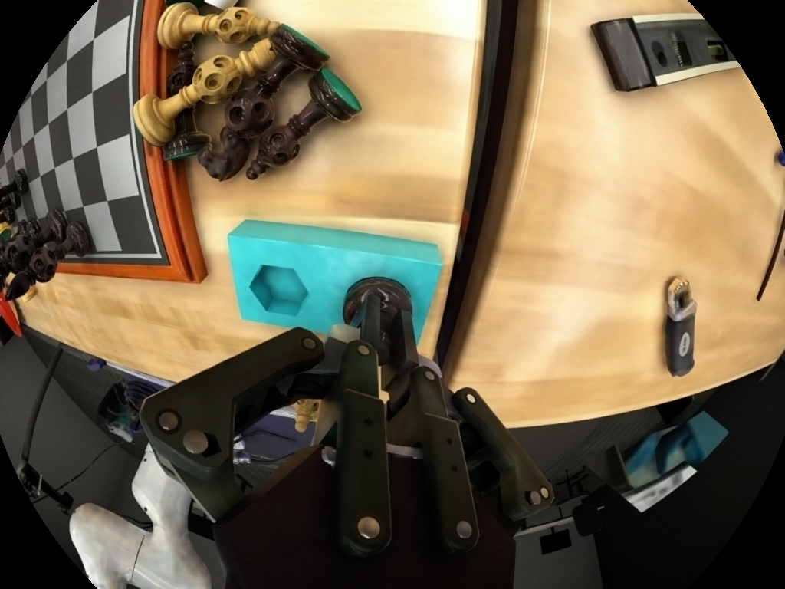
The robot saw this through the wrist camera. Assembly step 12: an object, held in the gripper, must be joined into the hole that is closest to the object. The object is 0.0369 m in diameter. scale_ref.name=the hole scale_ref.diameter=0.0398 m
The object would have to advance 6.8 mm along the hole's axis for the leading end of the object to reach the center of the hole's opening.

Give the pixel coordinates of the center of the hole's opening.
(377, 306)
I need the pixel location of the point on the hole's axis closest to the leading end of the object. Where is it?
(377, 313)
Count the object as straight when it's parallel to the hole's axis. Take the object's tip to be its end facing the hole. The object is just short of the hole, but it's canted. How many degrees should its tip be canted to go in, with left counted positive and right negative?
-2°
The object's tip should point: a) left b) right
b
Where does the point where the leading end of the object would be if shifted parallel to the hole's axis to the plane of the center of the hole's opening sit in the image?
(378, 298)
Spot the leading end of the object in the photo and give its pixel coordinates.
(377, 306)
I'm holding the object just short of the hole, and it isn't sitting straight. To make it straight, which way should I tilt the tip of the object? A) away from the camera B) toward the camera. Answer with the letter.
B
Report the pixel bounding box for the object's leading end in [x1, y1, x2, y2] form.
[344, 276, 411, 332]
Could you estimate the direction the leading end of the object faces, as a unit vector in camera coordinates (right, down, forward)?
[-0.03, -0.54, 0.84]
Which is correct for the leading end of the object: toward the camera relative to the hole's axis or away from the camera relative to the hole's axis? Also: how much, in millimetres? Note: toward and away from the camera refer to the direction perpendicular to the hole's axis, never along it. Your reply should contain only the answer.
toward, 5.1 mm
